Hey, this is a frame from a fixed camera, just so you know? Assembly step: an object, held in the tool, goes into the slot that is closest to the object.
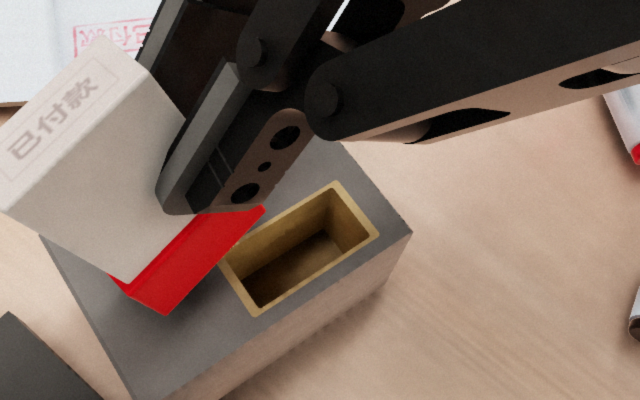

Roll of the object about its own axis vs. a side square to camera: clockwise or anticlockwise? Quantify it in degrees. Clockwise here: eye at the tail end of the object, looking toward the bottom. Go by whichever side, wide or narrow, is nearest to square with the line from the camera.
2° clockwise
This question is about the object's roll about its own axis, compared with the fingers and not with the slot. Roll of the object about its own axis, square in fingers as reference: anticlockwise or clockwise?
anticlockwise
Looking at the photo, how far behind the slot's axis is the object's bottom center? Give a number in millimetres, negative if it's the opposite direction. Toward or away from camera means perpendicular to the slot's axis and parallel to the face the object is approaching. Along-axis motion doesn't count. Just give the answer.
-1
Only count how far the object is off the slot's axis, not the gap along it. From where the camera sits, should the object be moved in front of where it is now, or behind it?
behind
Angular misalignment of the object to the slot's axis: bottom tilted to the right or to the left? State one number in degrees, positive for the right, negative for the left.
16
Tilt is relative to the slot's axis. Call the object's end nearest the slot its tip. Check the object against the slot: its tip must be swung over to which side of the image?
Left
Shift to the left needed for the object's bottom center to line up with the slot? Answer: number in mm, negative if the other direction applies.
-28
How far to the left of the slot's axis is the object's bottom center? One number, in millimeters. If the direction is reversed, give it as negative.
28
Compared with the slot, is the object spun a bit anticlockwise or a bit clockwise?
anticlockwise
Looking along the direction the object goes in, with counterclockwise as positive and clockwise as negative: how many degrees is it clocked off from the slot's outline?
11°
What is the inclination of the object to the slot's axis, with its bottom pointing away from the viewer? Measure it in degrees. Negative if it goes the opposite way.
0
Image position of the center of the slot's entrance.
(297, 245)
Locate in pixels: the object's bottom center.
(195, 242)
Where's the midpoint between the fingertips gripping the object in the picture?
(188, 143)
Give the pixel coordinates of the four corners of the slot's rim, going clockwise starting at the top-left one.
(221, 254), (332, 186), (371, 236), (259, 309)
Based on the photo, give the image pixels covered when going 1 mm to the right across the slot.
3.5
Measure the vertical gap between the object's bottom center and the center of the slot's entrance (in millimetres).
10
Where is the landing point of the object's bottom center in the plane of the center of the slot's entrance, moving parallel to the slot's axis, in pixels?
(199, 255)
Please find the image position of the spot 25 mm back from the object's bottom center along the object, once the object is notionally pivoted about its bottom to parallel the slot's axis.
(185, 202)
